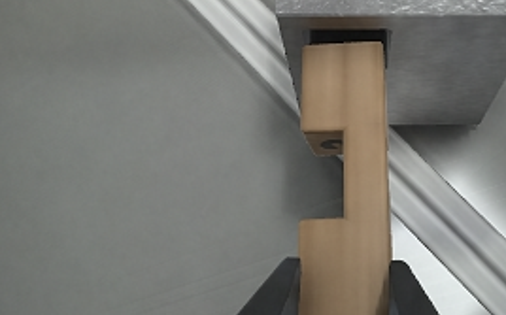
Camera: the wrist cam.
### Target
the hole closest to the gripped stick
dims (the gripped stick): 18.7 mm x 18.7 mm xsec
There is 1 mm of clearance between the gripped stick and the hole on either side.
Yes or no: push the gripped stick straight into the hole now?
No. Roll the gripped stick 5° clockwise, as seen from its tail end. Then guide it straight in.
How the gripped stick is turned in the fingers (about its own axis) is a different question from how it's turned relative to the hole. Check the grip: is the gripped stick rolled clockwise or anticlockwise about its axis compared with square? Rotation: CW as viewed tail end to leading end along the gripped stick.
anticlockwise
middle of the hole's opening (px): (347, 51)
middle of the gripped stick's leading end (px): (346, 60)
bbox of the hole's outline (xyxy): [301, 28, 392, 70]
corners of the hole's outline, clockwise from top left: (301, 29), (392, 28), (387, 70), (308, 70)
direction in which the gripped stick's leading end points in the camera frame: [-0.02, -0.93, 0.36]
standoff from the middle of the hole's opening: 2.2 mm
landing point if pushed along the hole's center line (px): (346, 51)
